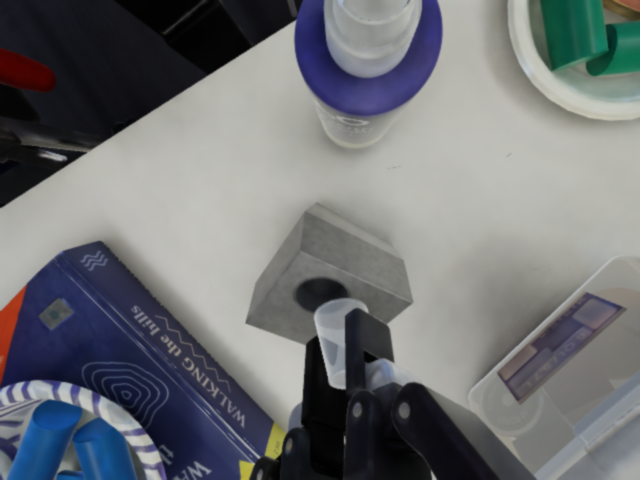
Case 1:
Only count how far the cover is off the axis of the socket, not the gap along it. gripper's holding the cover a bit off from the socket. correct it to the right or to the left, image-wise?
to the left
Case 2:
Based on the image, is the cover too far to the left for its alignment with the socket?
No
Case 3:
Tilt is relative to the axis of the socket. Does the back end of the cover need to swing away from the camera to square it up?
No
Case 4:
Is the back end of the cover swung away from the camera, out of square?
Yes
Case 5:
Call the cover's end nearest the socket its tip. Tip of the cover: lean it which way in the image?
Right
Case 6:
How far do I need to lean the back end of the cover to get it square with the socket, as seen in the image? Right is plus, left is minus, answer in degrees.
-7.4°
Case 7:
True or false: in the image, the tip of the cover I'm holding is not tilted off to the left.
False
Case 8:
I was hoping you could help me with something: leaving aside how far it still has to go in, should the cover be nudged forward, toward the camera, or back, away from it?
back
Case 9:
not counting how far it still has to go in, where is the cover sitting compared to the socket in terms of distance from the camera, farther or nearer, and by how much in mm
nearer, 9.4 mm
